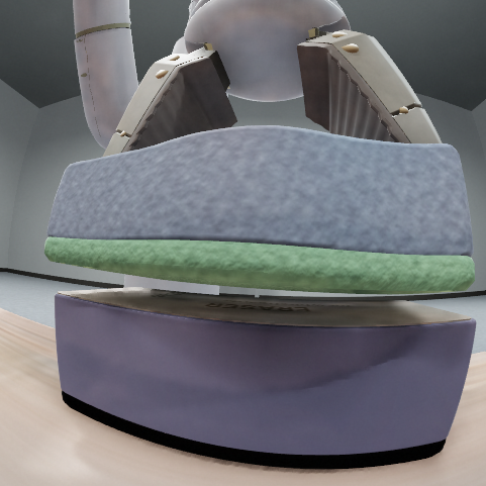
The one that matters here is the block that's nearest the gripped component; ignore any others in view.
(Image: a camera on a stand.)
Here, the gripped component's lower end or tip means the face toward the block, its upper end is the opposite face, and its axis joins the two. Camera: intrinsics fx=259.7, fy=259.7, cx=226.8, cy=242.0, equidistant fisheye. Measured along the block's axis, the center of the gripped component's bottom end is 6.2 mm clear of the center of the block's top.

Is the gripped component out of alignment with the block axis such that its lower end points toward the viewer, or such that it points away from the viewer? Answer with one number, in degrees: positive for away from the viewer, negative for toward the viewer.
-5

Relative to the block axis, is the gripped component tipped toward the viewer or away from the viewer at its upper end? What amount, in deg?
5° away

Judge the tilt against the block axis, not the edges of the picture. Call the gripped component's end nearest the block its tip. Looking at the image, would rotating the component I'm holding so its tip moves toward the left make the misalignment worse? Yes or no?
Yes

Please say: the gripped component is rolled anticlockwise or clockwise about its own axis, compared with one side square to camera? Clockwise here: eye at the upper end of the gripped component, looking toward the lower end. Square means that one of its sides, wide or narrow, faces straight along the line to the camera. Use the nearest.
Clockwise

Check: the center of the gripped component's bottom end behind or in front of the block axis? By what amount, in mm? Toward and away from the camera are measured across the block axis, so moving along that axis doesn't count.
Can't tell exactly from this view: probably between 4.0 mm in front and 7.0 mm behind. I'd look again from closer, or from another side.

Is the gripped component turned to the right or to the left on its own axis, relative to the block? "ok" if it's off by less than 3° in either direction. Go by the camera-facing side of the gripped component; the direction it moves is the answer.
Left

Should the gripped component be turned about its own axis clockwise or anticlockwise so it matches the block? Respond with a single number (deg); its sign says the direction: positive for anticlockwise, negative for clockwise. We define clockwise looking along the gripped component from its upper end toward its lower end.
6

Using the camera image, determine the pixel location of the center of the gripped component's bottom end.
(252, 287)

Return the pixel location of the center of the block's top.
(255, 305)

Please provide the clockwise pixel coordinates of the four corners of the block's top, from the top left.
(48, 291), (138, 286), (404, 299), (485, 318)

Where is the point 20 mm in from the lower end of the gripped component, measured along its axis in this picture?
(256, 225)

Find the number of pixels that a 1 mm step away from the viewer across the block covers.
0.4

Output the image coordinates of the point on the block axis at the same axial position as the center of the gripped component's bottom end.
(256, 286)

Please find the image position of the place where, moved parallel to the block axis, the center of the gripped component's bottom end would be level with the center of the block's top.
(251, 306)

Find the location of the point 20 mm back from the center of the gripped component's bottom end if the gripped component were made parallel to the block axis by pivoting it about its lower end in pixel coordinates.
(254, 224)

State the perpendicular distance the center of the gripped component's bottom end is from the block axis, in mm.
2.8
